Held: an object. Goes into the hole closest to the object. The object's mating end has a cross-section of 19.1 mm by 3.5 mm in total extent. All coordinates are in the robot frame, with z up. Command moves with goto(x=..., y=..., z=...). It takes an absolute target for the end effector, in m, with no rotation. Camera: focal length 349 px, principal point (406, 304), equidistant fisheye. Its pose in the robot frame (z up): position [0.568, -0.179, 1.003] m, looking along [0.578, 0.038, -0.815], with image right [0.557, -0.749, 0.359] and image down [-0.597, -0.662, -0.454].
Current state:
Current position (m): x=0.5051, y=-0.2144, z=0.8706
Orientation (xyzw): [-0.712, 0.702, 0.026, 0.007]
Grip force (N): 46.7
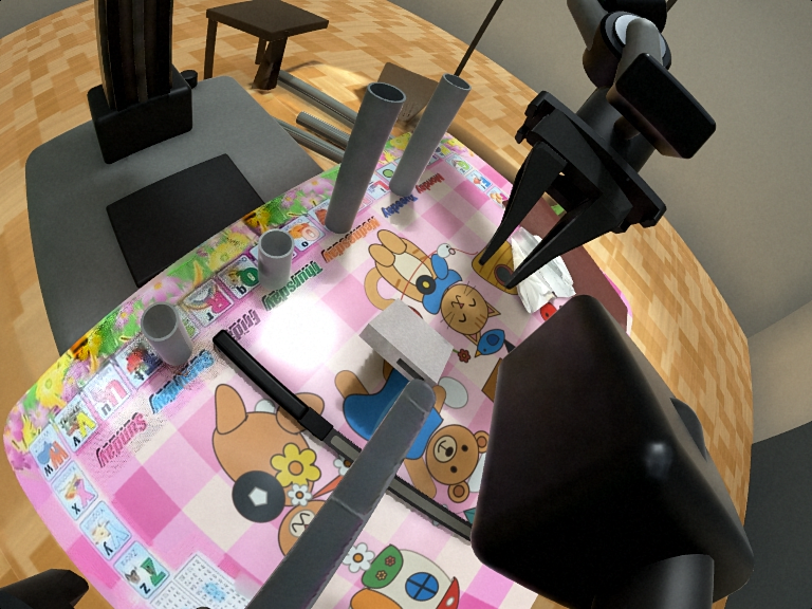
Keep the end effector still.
goto(x=0.5051, y=-0.2144, z=0.8706)

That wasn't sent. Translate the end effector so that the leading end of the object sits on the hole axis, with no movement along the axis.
goto(x=0.5042, y=-0.2028, z=0.8690)
